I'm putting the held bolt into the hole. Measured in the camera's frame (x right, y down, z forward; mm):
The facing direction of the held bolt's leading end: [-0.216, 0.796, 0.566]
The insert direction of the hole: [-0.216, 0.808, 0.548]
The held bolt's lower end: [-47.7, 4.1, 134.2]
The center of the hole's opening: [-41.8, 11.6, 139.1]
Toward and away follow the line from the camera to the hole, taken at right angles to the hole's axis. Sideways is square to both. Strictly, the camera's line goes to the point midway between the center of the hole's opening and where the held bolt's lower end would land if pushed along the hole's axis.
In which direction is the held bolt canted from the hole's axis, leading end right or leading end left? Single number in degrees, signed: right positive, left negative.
0
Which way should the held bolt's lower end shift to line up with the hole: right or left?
right
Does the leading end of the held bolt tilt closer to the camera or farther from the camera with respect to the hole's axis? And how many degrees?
1° farther
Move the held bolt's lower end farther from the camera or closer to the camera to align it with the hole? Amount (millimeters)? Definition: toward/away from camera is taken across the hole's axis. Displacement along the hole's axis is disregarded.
1.9 mm closer
